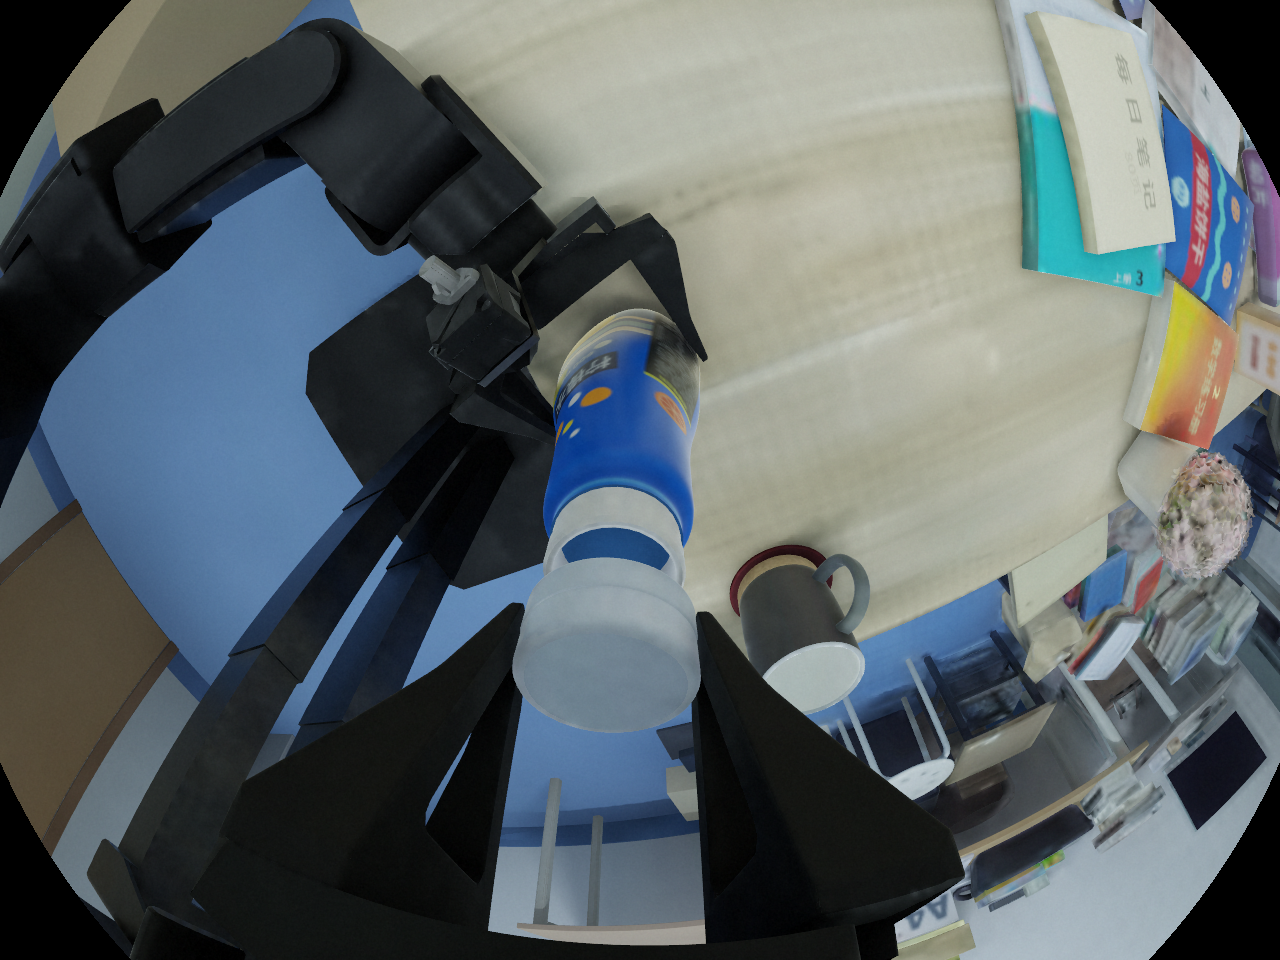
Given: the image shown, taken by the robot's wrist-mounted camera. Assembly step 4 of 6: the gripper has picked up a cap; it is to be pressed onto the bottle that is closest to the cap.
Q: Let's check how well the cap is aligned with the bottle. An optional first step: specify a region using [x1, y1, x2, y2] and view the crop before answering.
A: [450, 490, 770, 810]
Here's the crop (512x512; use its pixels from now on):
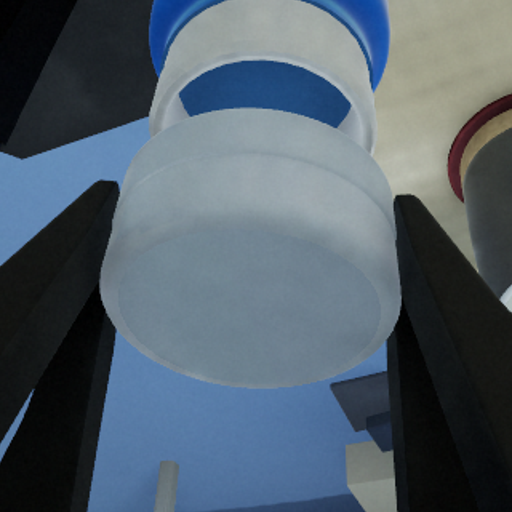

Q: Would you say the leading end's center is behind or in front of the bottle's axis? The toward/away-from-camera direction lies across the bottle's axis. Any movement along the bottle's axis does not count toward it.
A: Behind

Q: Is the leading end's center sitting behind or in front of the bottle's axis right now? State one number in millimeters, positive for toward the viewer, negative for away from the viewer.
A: -7.8

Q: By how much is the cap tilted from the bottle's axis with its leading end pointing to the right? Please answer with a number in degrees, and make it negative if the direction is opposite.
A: 1

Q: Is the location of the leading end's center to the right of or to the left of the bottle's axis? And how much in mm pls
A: Left, 0.1 mm
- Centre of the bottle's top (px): (262, 142)
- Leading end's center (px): (256, 211)
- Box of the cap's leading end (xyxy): [123, 104, 393, 294]
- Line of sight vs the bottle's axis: 40°
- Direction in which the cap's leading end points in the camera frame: [0.01, -0.48, 0.88]
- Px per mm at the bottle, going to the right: 6.6
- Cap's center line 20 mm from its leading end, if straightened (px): (250, 314)
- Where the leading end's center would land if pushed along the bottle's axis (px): (259, 180)
